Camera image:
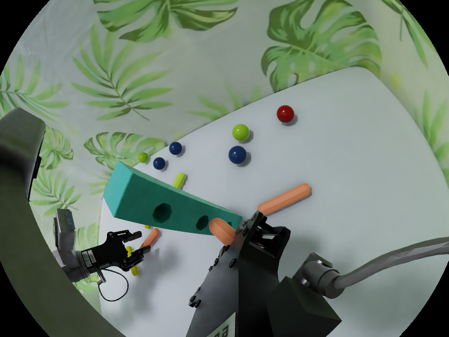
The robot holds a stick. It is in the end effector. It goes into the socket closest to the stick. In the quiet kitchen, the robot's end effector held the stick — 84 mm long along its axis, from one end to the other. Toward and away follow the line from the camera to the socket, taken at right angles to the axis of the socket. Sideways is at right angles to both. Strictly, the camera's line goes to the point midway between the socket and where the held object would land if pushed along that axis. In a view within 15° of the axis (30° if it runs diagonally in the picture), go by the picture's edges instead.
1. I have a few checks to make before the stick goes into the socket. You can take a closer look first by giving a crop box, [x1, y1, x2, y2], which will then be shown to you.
[160, 160, 260, 260]
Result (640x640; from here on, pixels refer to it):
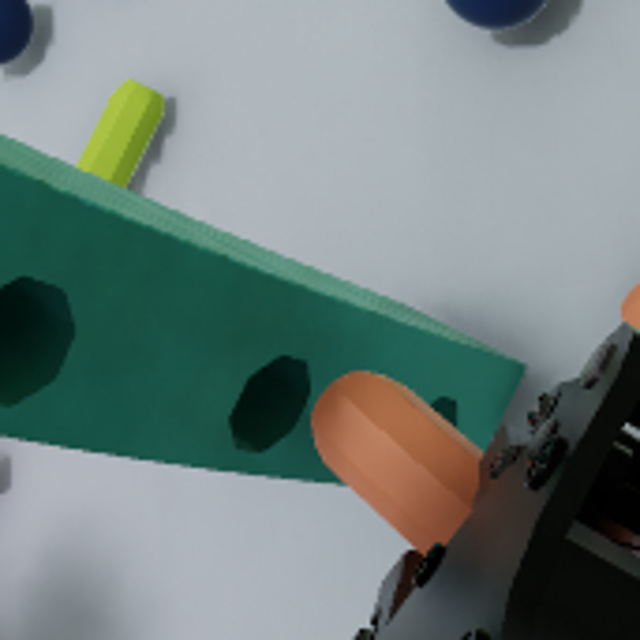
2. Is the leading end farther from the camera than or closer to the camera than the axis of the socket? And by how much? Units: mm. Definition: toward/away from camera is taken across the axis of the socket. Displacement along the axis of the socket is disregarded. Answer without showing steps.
Farther, 1.2 mm
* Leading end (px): [339, 400]
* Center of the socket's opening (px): [271, 405]
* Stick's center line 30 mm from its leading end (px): [455, 505]
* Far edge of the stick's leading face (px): [355, 410]
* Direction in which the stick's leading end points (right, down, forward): [-0.68, -0.43, 0.59]
